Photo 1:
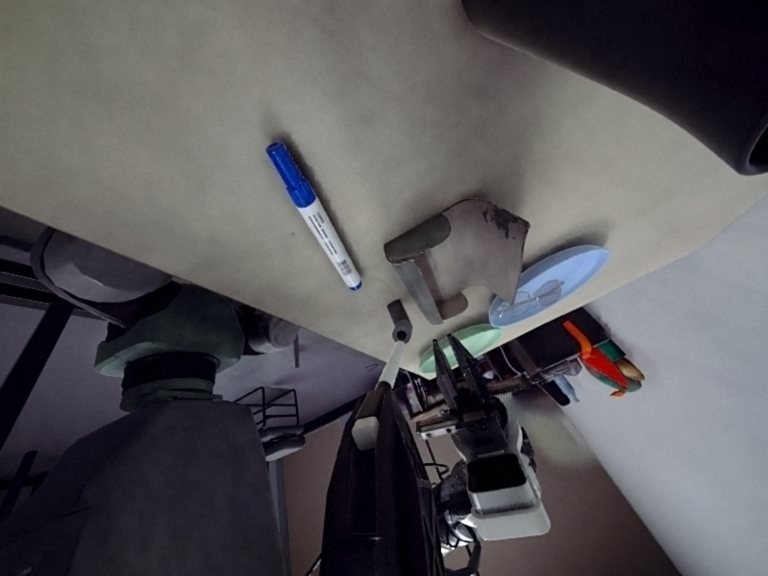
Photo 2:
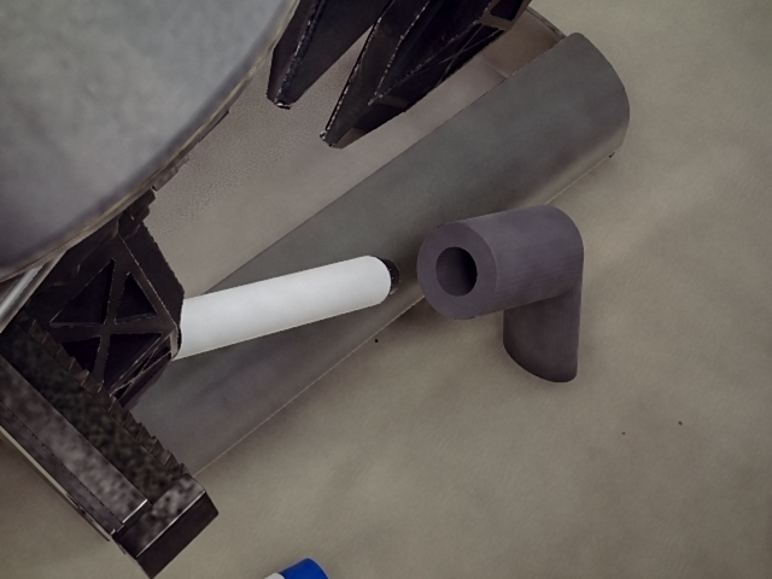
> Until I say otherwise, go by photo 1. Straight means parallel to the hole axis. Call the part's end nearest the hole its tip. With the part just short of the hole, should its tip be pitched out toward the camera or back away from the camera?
Back away from the camera
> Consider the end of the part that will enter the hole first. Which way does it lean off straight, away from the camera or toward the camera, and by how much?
Toward the camera, 5°
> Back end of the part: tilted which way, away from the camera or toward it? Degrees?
Away from the camera, 5°
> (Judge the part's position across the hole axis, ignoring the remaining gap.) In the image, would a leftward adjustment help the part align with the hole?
Yes
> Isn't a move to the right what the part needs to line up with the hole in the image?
No
